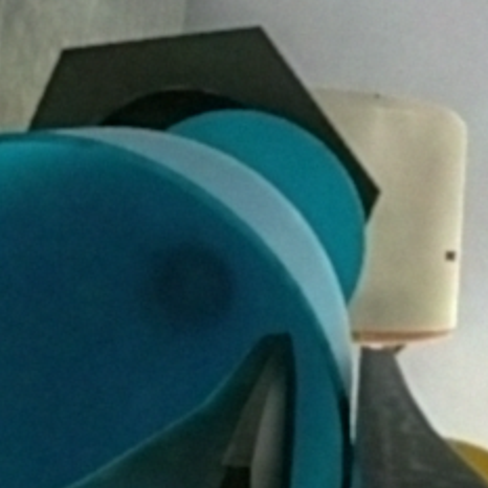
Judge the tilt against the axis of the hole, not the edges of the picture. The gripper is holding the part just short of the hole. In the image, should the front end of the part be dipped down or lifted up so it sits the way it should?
down
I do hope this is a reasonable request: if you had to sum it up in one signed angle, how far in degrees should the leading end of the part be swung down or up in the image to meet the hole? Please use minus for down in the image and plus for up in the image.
-6°
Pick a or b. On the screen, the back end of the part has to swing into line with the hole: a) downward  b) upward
b
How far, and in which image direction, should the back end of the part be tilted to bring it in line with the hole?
5° to the right
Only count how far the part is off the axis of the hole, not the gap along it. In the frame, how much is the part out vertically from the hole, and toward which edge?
7 mm, toward the bottom edge
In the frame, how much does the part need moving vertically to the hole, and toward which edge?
7 mm, toward the top edge
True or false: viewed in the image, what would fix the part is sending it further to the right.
False
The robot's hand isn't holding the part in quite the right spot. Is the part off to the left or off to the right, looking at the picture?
It's off to the right.
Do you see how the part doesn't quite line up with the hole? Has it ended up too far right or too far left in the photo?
It's ended up too far right.
